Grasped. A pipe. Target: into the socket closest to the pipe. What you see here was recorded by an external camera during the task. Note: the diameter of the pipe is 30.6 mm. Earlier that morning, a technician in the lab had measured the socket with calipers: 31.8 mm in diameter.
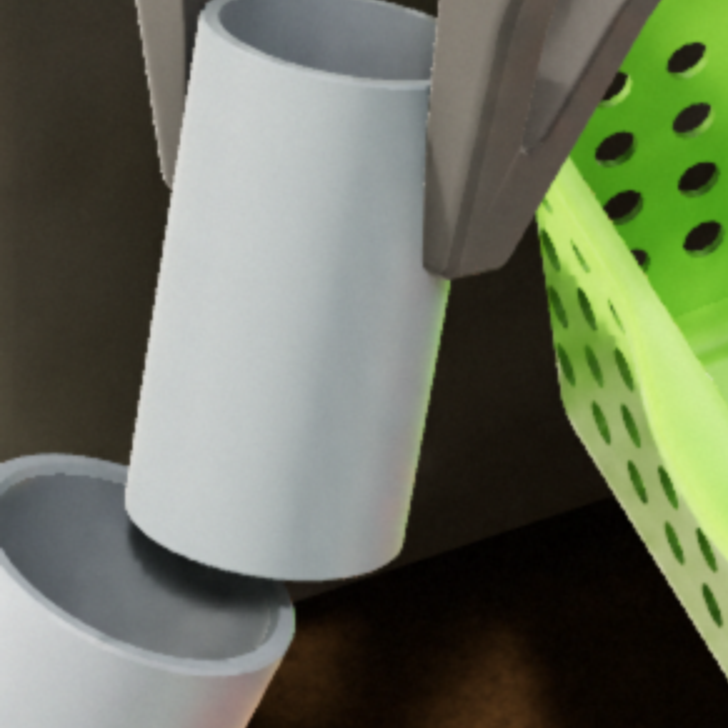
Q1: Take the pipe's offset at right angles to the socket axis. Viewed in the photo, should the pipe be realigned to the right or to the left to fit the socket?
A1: Left
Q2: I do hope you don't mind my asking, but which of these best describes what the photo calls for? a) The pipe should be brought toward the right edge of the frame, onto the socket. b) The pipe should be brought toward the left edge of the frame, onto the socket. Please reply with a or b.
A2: b
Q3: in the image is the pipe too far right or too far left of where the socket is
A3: too far right
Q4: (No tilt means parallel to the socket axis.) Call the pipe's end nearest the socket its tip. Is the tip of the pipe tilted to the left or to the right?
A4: The tip is tilted to the right.
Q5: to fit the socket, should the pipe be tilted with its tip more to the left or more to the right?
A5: left
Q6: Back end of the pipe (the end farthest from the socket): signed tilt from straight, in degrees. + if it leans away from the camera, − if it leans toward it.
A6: 5°
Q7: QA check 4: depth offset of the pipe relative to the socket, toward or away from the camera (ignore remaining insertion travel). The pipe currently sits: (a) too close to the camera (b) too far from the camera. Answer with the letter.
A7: b
